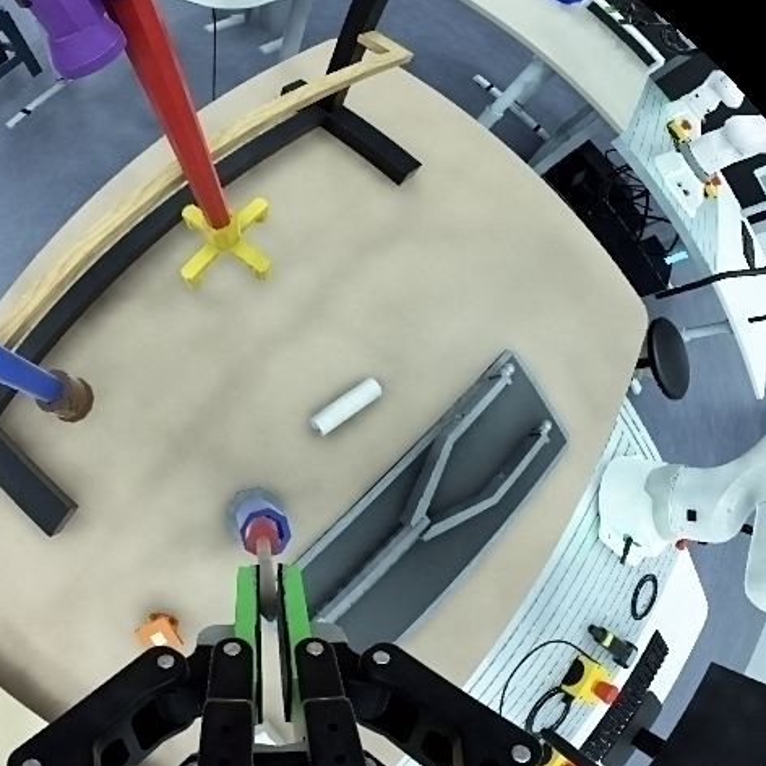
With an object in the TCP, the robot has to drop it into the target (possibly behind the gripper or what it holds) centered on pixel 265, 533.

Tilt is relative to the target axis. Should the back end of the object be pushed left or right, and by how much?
Right, 4°

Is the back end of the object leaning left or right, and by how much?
Left, 4°

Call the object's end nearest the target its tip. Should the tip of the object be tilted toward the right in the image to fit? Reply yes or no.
no

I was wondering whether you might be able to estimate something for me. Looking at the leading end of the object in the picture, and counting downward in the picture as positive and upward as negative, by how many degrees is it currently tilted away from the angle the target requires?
-7°

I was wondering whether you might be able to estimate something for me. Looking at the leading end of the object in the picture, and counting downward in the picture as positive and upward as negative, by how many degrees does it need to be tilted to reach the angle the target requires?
+7°

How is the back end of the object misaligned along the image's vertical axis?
Tilted down

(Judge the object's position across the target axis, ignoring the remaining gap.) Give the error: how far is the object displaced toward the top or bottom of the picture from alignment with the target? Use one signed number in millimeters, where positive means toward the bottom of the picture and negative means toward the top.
-2.5 mm

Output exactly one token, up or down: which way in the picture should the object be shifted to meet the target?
down

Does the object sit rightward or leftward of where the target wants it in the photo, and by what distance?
Leftward, 2.7 mm

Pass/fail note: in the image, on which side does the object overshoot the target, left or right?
Left
